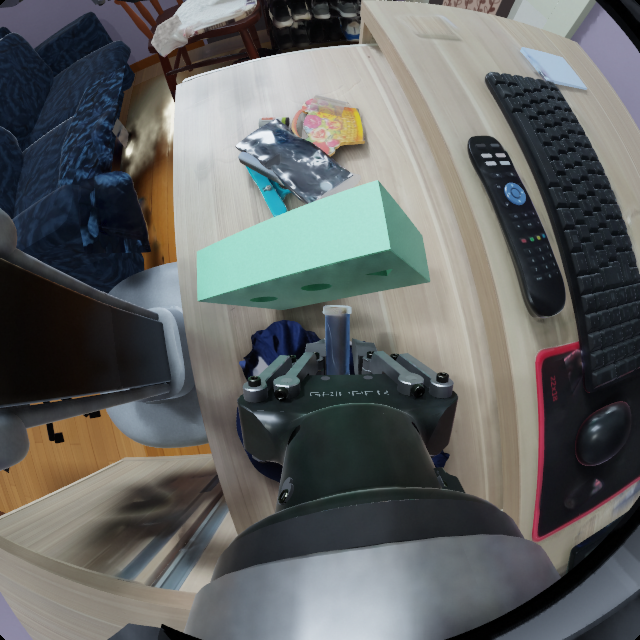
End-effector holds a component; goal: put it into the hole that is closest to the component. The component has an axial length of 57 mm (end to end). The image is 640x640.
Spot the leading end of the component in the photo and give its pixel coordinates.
[337, 306]
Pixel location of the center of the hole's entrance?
[316, 287]
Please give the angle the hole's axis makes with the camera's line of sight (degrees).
78°
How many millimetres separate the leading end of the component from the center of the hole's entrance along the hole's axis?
16.3 mm
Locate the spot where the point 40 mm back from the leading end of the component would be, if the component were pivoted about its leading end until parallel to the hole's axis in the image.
[342, 361]
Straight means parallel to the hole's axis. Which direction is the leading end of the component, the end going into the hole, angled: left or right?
right
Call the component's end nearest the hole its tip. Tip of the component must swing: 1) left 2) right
1
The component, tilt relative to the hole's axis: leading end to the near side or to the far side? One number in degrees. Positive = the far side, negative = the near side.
-12
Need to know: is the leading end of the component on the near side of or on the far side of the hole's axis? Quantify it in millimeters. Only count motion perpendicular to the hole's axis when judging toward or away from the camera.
Can't tell exactly from this view: probably between 10.0 mm to the near side and 6.0 mm to the far side. I'd look again from closer, or from another side.
